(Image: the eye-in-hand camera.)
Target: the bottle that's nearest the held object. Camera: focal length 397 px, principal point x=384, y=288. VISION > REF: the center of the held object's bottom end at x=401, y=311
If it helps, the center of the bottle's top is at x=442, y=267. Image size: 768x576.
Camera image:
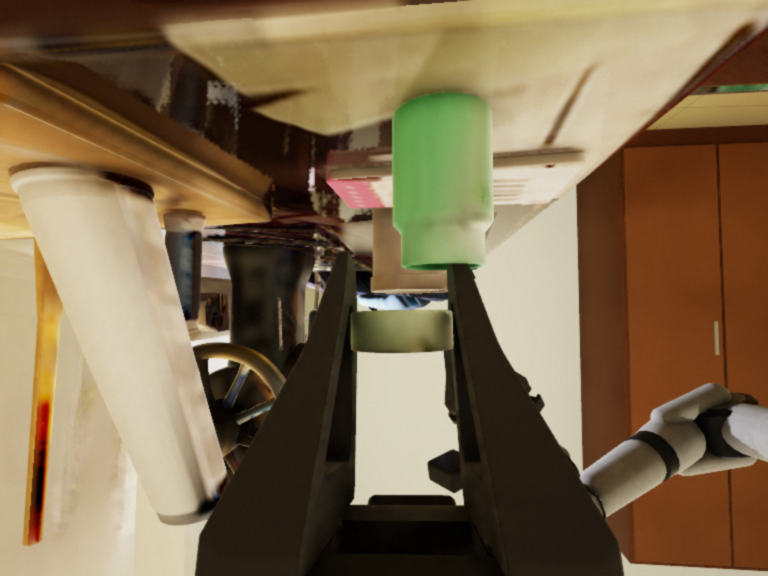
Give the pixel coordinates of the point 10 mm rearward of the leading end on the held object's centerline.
x=401, y=345

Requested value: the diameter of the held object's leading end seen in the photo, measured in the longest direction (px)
102 px

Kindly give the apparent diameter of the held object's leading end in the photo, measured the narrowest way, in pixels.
2 px

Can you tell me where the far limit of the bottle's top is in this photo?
x=440, y=270

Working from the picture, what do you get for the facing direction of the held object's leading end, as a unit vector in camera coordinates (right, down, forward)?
[-0.02, -1.00, 0.08]

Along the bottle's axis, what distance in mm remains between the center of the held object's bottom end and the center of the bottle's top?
13.1 mm

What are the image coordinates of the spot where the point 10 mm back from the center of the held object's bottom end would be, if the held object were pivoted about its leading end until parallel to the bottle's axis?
x=401, y=345

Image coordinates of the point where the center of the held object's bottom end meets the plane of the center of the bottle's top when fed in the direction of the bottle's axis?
x=400, y=266

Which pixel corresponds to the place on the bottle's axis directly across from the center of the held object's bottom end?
x=443, y=310

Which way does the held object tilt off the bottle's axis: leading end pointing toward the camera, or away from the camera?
Away

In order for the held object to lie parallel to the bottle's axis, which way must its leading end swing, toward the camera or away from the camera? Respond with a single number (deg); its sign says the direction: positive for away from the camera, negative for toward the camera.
-2.5

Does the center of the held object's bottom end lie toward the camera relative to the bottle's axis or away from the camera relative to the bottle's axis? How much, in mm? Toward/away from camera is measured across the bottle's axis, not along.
Can't tell exactly from this view: somewhere between 11.0 mm toward and 2.0 mm away. I'd look again from closer, or from another side.

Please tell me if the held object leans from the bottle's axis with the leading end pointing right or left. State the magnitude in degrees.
Left, 1.1°
